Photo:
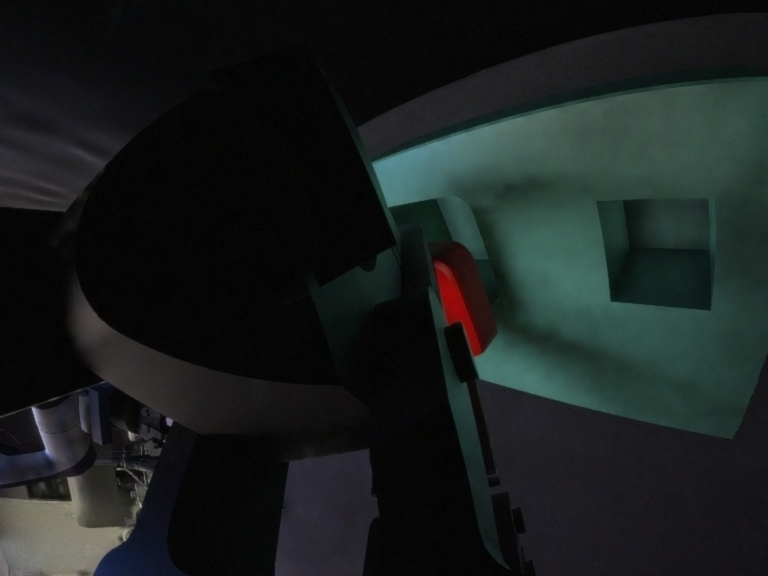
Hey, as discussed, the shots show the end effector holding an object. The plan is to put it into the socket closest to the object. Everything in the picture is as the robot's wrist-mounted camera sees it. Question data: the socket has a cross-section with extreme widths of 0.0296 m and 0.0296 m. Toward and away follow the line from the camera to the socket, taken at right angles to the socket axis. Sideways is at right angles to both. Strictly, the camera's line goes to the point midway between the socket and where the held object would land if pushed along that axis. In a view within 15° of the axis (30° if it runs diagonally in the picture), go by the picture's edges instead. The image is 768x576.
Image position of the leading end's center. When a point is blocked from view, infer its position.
(442, 289)

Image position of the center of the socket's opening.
(439, 254)

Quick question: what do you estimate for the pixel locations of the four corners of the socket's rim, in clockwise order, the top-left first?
(379, 208), (465, 193), (504, 306), (420, 296)

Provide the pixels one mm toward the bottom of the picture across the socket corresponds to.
3.9

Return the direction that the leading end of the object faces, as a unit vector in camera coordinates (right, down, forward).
[0.66, -0.56, 0.49]

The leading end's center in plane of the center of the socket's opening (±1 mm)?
no

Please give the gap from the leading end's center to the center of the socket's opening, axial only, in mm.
8.7 mm

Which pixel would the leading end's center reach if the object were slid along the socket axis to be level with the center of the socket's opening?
(463, 269)

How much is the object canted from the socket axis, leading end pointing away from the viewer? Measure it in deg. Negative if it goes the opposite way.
+1.0

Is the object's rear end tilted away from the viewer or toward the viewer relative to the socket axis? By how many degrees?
toward, 1.0°

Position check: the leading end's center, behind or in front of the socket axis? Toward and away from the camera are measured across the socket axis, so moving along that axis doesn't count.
in front

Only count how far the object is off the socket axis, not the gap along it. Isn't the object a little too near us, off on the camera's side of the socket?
Yes

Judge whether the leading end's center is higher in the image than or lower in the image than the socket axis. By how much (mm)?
lower, 6.8 mm

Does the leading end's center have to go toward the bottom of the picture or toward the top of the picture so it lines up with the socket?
up

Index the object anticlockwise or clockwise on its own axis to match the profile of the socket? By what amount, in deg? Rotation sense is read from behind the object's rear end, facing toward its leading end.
clockwise, 0.3°
